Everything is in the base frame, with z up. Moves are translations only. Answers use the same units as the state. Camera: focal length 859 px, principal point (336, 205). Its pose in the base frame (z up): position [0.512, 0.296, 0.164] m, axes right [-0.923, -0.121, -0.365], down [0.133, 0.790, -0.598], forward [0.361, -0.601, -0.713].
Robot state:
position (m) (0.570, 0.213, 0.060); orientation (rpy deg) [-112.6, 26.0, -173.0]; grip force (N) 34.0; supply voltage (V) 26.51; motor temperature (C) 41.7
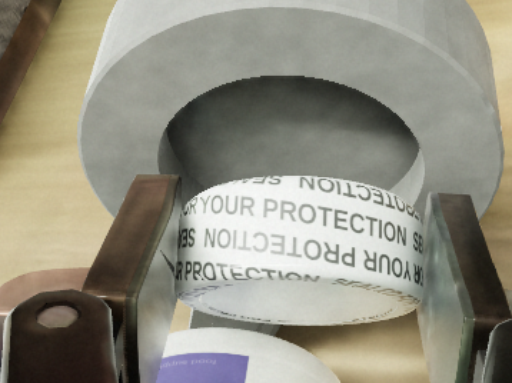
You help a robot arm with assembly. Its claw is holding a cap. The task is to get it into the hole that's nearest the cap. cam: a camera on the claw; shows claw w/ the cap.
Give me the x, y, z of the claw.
(0.570, 0.213, 0.060)

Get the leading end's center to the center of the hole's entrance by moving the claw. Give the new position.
(0.573, 0.204, 0.060)
